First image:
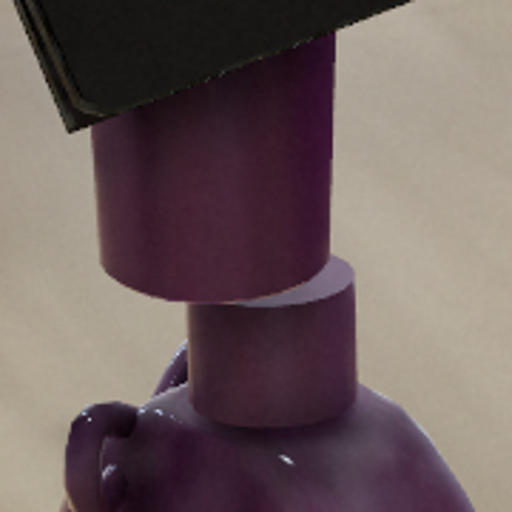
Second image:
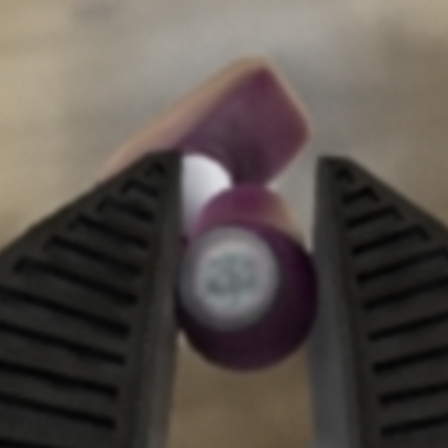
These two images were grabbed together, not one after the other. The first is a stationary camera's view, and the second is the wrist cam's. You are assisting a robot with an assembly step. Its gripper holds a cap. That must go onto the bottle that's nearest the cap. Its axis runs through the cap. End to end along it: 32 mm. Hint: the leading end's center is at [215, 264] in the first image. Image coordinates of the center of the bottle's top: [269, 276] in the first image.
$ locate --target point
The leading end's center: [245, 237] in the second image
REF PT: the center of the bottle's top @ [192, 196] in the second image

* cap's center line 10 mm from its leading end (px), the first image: [212, 121]
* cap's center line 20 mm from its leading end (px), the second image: [246, 274]
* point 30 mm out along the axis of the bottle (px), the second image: [176, 249]
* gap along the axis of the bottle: 4.1 mm
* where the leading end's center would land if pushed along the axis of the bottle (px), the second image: [246, 230]
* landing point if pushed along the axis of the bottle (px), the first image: [216, 323]
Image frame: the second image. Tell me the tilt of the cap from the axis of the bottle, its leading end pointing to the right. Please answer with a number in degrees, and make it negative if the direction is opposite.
-1
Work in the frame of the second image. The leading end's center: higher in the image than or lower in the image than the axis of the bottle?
lower
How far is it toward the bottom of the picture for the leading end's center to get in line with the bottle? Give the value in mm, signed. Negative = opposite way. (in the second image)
-4.8
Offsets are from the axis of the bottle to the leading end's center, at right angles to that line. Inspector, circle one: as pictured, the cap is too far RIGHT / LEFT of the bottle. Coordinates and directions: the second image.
Right
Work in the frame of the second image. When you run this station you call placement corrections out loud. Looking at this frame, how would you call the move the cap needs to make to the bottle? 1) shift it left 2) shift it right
1
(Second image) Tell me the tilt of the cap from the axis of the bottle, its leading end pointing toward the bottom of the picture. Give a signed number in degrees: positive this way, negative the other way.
+1
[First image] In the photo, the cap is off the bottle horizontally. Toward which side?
The left side
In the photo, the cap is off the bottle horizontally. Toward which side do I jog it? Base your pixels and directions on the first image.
The right side
